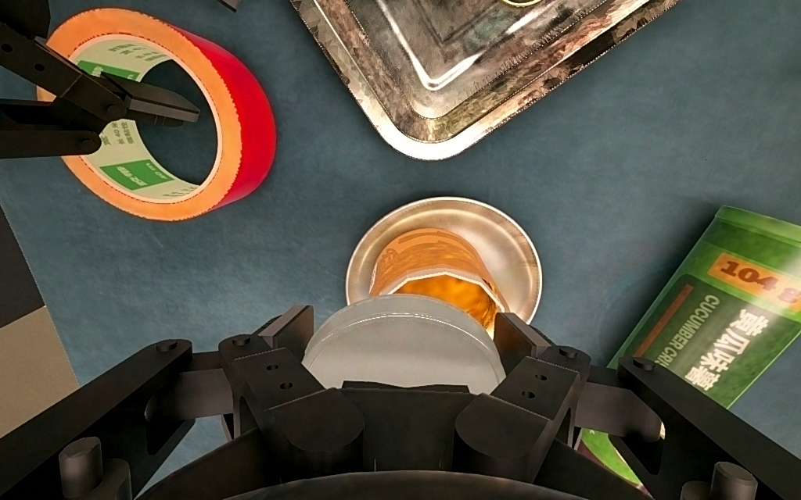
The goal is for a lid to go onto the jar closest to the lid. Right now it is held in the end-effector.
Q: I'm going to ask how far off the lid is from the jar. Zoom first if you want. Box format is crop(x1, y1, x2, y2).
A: crop(200, 110, 580, 490)
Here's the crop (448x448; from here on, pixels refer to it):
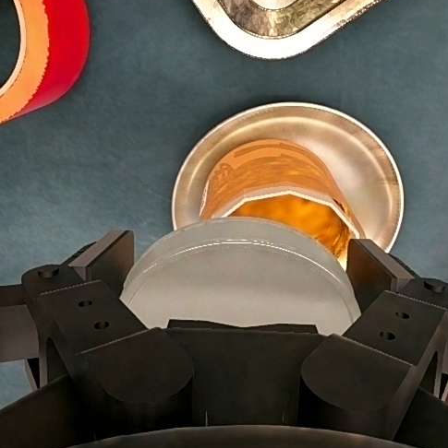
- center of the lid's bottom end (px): (237, 317)
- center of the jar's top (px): (280, 265)
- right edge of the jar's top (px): (363, 260)
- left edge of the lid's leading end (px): (122, 324)
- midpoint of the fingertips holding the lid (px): (239, 254)
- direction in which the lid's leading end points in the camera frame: [0.01, -0.38, 0.93]
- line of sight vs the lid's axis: 43.9°
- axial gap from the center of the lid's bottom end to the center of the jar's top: 41.0 mm
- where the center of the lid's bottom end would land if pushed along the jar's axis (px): (238, 252)
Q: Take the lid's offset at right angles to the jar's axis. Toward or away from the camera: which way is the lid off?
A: Toward the camera
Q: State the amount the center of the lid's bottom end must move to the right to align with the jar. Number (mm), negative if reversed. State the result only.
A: +19.3
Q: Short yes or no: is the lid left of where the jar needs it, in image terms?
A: Yes
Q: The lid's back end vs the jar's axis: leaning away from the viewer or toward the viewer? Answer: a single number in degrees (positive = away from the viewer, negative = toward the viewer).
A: +0.5
